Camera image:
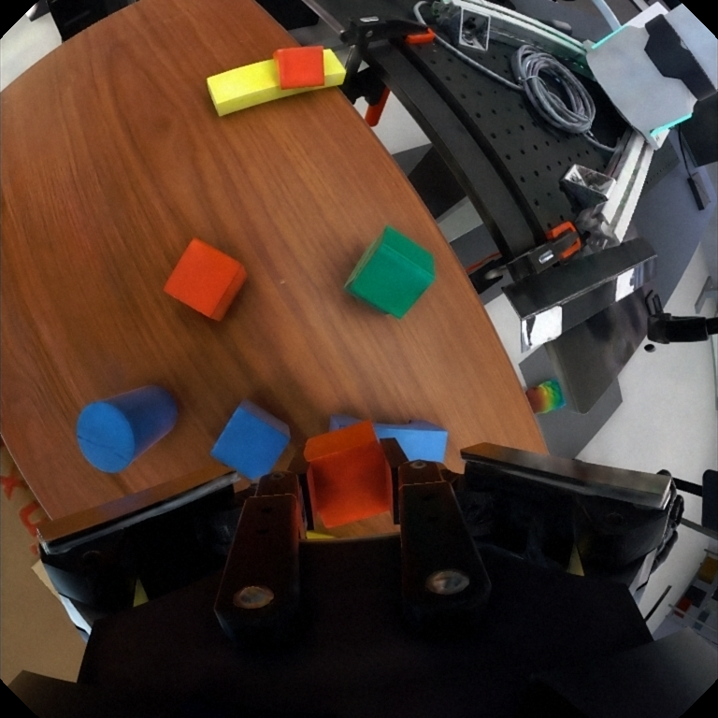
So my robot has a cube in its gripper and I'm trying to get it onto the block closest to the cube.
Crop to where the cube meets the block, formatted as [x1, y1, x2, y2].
[140, 290, 500, 650]
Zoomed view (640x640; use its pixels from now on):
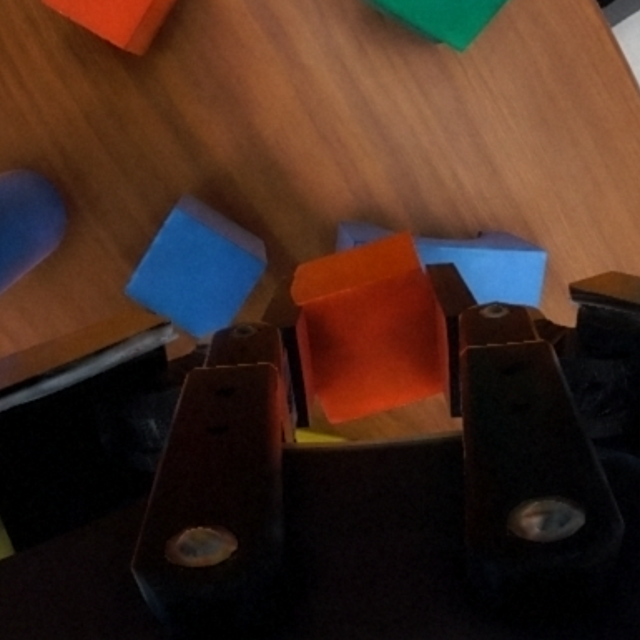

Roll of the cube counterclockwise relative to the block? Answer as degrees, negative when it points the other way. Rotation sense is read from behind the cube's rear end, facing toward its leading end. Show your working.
Across its leading end, its midline runs from (315,316) to (426,281)
Matched to the block, that would run from (312,292) to (428,305)
So it's rolled about 25° counterclockwise
Answer: 25

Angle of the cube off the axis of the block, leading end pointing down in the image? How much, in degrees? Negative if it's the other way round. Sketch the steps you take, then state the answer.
Leading end at (370,299)
30 mm back along its center line: (372,349)
If it were straight, that would be at (401,345)
The difference has a component of 2.0 px down in the image
At about 4.44 px/mm, that's 2.0 / 4.44 = 0.5 mm
Its rear end leans asin(0.5 / 30) = 1° that way, so its leading end points up in the image
Answer: -1

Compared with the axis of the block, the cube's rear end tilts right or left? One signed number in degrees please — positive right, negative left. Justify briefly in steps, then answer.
Leading end at (370,299)
30 mm back along its center line: (372,349)
If it were straight, that would be at (401,345)
The difference has a component of 28.1 px left
At about 4.85 px/mm, that's 28.1 / 4.85 = 5.8 mm
Its rear end leans asin(5.8 / 30) = 11° that way, so its leading end points right
Answer: -11

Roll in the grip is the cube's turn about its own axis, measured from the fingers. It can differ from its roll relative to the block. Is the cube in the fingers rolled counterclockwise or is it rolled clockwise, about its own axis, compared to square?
Counterclockwise

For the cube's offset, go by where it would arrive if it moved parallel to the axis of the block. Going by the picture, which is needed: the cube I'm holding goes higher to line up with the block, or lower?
lower

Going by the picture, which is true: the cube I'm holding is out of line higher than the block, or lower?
higher

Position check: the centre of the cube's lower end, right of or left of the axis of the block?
Left

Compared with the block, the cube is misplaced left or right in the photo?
Left

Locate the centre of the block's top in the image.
(451,295)

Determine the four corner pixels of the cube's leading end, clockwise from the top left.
(296,264), (409,229), (442,331), (334,364)

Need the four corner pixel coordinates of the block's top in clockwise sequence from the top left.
(354,239), (549,250), (533,340), (343,339)

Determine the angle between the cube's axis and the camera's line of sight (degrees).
20 degrees

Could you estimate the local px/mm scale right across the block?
3.3

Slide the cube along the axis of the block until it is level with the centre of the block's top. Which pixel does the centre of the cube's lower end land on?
(358,281)

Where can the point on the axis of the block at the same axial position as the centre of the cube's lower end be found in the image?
(471,313)
